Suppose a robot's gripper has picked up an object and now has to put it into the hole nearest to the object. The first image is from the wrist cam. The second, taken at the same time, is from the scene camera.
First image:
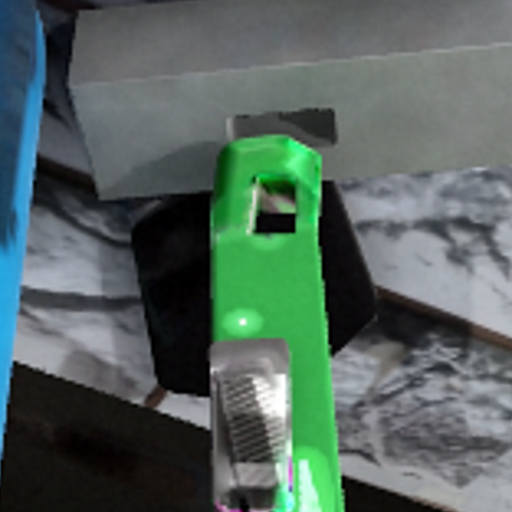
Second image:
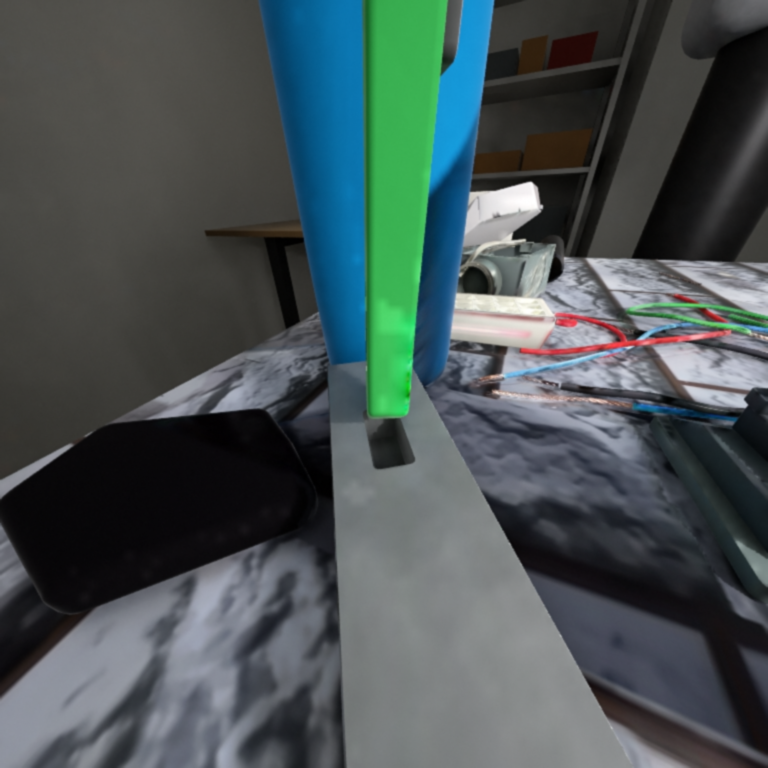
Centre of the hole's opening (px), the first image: x=282, y=131
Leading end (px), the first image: x=266, y=150
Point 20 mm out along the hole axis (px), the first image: x=282, y=186
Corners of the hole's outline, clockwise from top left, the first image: x=225, y=116, x=334, y=106, x=337, y=145, x=231, y=155
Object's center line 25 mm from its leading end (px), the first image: x=267, y=216
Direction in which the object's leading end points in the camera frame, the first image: [0.01, -0.75, 0.67]
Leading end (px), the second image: x=384, y=409
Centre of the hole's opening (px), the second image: x=386, y=433
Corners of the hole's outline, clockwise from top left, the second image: x=362, y=410, x=395, y=405, x=416, y=462, x=374, y=470
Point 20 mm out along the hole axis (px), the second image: x=384, y=379
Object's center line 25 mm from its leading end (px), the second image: x=386, y=334
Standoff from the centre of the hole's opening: 6.8 mm
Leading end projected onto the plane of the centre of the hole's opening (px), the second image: x=384, y=425
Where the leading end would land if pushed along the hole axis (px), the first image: x=266, y=131
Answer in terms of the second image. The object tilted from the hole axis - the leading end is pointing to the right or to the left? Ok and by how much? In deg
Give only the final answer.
Left, 4 degrees
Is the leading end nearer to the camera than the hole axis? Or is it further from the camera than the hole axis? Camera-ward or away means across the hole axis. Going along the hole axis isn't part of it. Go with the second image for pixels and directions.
Further
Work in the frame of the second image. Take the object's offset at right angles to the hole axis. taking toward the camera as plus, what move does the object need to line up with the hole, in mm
+3.8 mm
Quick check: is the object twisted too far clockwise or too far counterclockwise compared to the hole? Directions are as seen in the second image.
clockwise
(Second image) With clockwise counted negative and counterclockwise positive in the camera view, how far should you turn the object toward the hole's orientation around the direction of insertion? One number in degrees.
+6°
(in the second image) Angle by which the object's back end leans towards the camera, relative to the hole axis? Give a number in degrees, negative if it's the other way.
0
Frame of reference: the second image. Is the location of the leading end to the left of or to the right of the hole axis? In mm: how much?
Left, 0.4 mm
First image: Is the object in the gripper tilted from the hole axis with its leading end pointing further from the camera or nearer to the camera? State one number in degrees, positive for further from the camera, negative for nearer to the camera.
3
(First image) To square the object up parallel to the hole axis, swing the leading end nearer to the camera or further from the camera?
Nearer
